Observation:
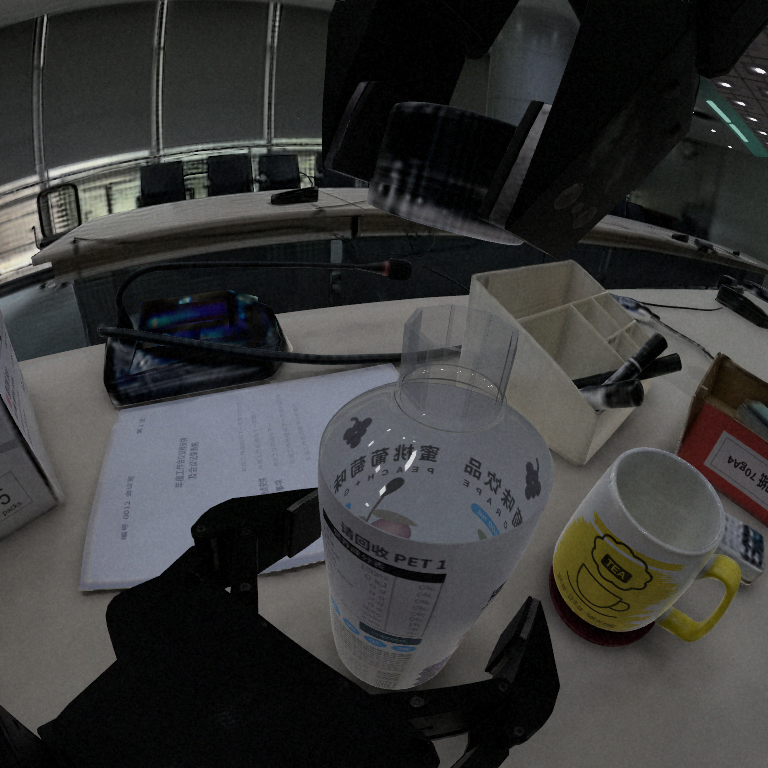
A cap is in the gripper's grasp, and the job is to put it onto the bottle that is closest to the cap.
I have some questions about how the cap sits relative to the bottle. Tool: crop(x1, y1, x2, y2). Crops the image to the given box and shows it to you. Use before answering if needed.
crop(170, 90, 530, 450)
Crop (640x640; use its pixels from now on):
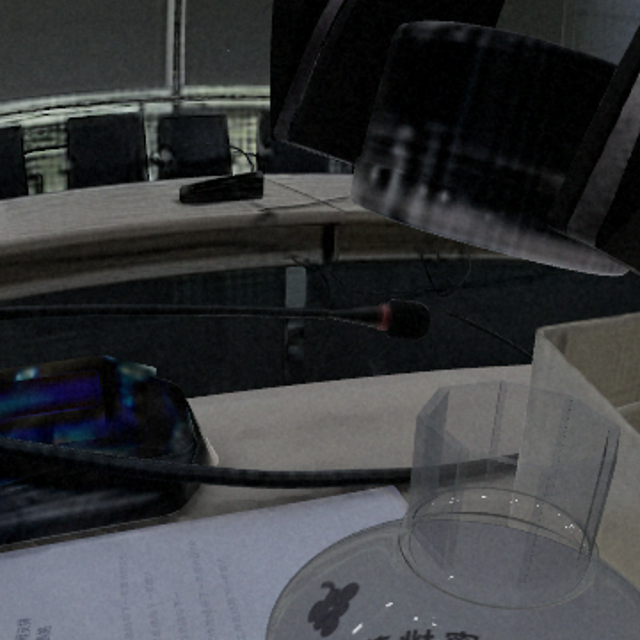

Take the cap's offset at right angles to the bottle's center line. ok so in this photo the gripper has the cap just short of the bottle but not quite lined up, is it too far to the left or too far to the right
too far to the left

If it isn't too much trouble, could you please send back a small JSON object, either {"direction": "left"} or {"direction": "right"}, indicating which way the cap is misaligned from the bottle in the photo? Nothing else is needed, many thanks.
{"direction": "left"}

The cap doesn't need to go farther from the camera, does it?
Yes, it does.

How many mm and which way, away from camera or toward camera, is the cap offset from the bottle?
1.5 mm toward the camera.

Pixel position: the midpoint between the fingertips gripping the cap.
[482, 209]

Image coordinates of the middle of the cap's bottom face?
[490, 228]

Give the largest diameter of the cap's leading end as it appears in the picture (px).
290

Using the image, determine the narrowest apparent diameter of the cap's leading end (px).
36

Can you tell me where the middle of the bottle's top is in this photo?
[522, 420]

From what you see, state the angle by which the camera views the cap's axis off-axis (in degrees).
83

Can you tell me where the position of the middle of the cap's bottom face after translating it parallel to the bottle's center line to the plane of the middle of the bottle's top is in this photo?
[467, 416]

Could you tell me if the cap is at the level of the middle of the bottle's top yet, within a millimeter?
No

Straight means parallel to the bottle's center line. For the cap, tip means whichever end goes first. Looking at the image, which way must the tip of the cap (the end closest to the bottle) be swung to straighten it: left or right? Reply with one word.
right

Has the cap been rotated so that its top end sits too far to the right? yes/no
yes

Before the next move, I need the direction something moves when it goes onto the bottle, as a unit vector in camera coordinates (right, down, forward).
[-0.06, 0.83, 0.55]

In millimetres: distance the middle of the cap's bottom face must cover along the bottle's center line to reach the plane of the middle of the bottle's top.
23.3 mm

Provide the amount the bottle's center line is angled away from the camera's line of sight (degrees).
67
